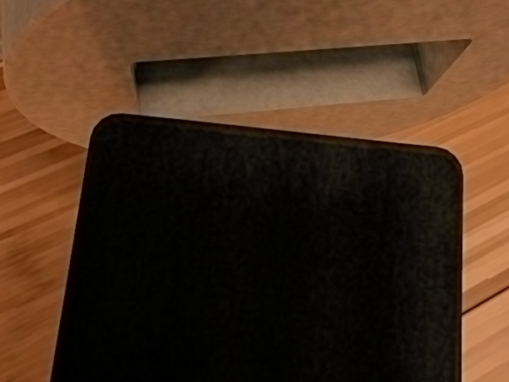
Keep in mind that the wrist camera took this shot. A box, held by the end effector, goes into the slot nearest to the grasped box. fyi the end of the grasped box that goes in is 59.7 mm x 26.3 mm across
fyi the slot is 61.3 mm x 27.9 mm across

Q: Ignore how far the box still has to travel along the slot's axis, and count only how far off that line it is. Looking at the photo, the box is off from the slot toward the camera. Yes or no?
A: Yes

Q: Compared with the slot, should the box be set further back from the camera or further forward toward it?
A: Further back

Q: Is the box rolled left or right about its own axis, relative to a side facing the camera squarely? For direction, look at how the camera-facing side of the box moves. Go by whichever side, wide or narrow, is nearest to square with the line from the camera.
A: right

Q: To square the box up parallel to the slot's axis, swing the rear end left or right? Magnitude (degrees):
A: 13° right

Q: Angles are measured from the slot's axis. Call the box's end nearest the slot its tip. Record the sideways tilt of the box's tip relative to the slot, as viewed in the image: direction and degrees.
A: Right, 13°

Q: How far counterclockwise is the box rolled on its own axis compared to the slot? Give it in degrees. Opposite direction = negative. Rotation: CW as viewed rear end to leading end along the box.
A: 5

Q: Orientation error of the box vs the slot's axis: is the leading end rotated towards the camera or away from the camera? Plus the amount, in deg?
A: 1° towards

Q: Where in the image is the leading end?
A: (277, 145)

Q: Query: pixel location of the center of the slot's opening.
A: (299, 82)

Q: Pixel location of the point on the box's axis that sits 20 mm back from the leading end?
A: (267, 259)

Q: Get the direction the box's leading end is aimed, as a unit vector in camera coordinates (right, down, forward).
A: [0.07, -0.96, 0.27]

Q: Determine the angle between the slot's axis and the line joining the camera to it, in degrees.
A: 68

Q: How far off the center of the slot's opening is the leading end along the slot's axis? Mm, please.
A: 13.6 mm

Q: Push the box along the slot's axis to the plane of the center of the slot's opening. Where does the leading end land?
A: (266, 75)

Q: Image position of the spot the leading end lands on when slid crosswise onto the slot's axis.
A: (311, 149)

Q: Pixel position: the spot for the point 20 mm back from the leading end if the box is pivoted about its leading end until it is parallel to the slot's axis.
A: (295, 257)
